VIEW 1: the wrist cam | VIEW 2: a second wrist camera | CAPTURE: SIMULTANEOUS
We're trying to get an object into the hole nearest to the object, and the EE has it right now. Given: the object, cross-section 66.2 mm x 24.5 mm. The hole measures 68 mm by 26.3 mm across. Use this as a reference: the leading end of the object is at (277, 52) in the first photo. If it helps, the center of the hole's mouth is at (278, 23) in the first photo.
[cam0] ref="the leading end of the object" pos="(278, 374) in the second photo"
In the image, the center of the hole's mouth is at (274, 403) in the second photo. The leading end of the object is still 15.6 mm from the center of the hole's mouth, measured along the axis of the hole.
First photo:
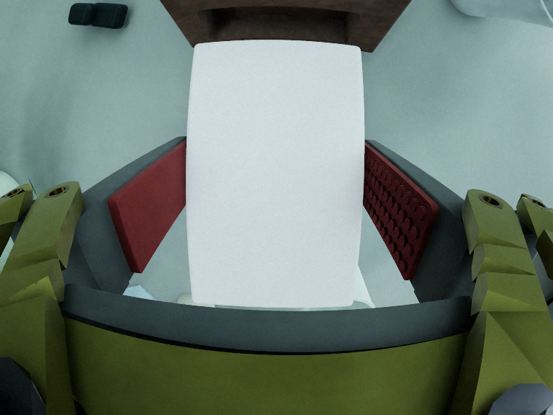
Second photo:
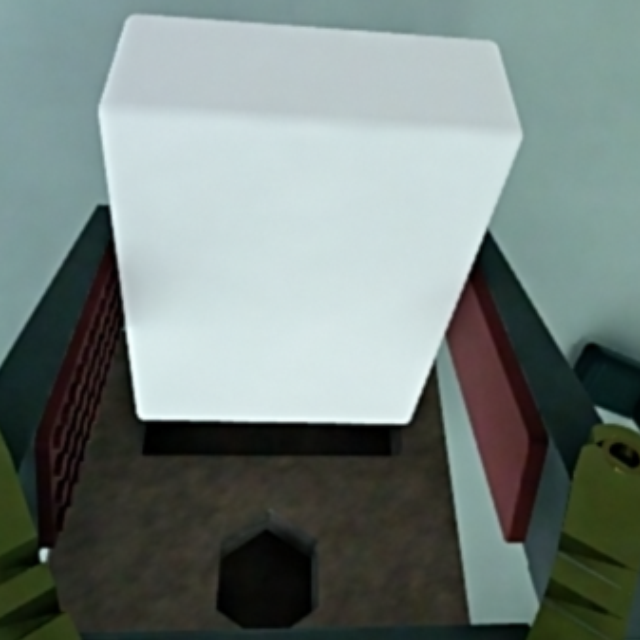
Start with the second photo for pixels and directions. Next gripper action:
It's lined up and straight, so push it straight in.
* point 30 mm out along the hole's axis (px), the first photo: (276, 81)
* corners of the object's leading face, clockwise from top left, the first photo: (193, 42), (361, 45), (346, 68), (208, 65)
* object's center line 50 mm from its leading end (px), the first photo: (275, 166)
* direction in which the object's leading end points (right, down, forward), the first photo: [0.02, -0.99, -0.12]
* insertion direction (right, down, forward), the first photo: [0.03, -0.99, -0.11]
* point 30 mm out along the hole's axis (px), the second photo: (283, 348)
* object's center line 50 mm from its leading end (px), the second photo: (292, 262)
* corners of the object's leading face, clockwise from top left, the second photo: (153, 325), (401, 333), (410, 426), (136, 421)
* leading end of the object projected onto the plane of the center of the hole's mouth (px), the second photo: (273, 401)
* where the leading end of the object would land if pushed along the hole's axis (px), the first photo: (278, 23)
